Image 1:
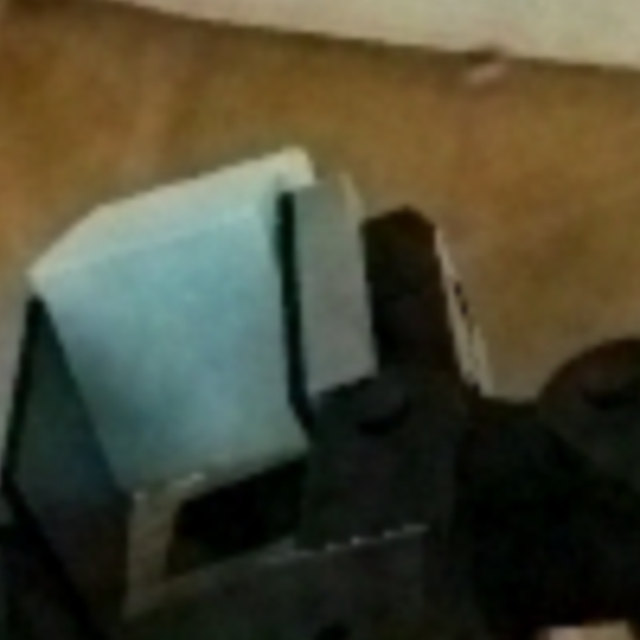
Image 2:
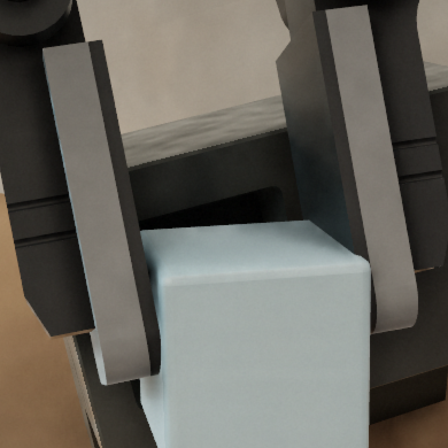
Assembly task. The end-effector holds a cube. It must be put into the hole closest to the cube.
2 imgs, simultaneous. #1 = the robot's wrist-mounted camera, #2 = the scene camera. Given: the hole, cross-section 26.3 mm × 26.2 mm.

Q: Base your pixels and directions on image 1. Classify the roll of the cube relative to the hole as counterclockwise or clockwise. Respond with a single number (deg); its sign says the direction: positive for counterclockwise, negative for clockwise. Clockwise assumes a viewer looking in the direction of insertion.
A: -11
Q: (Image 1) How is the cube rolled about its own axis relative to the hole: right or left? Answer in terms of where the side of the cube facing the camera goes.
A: left
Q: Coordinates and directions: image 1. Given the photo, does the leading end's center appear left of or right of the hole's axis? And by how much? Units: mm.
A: 0.7 mm left
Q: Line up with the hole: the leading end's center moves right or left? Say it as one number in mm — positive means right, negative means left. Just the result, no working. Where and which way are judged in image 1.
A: +0.7
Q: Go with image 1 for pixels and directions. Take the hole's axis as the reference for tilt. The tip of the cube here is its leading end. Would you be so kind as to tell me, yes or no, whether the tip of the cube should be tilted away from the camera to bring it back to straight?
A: No
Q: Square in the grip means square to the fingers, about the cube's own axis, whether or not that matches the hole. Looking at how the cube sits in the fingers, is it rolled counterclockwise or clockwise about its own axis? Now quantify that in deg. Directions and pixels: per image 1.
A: 6 deg clockwise
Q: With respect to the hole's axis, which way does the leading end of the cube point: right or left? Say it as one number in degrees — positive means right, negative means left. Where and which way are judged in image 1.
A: -2
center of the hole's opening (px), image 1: (290, 496)
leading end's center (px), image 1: (253, 428)
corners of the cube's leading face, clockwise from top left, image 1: (172, 417), (384, 359), (345, 440), (111, 501)
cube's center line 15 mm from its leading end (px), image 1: (200, 291)
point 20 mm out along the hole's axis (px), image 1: (211, 317)
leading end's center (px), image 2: (227, 313)
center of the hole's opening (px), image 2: (208, 299)
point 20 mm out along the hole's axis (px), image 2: (247, 344)
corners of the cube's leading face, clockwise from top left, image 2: (132, 228), (315, 217), (315, 391), (140, 407)
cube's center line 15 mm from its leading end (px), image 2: (252, 347)
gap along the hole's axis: 8.0 mm
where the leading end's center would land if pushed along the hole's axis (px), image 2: (213, 296)
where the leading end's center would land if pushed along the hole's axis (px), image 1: (284, 499)
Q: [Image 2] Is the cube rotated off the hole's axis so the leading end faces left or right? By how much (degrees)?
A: 3 deg right
